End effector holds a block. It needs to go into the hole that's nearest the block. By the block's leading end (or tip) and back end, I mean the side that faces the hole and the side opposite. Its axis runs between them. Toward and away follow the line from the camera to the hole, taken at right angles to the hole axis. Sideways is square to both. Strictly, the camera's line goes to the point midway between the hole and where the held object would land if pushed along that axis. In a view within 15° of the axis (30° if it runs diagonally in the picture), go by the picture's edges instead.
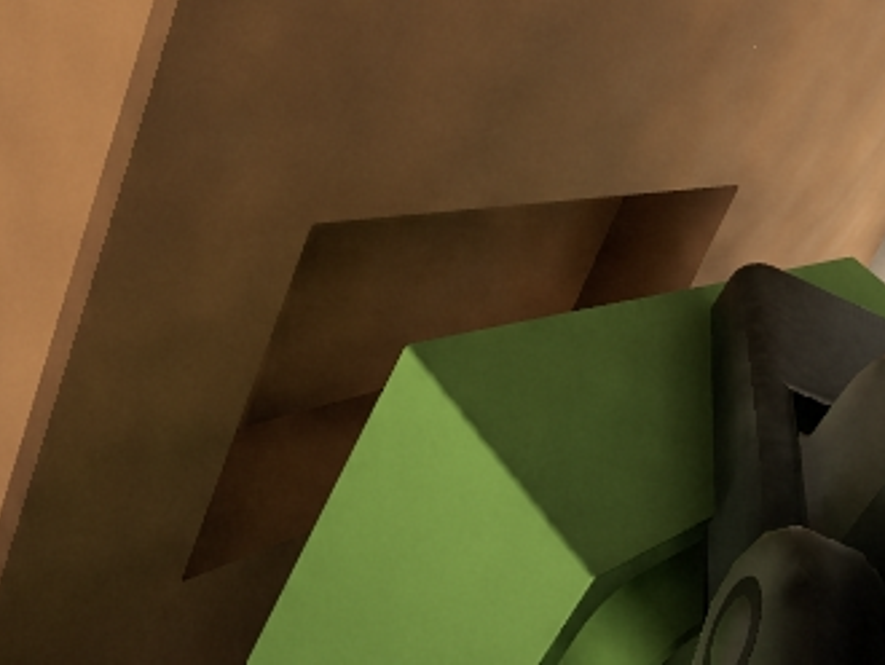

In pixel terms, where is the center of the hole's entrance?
(521, 339)

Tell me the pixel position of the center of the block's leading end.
(611, 418)

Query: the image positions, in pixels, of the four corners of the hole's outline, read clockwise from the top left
(312, 223), (740, 184), (633, 401), (180, 582)

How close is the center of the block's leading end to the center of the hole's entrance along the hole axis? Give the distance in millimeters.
13.7 mm

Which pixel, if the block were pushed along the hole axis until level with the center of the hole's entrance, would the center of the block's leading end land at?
(511, 335)

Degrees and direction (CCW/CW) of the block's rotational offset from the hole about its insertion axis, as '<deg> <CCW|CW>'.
2 CCW

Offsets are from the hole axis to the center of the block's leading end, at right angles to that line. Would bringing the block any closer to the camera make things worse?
Yes

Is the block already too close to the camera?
Yes
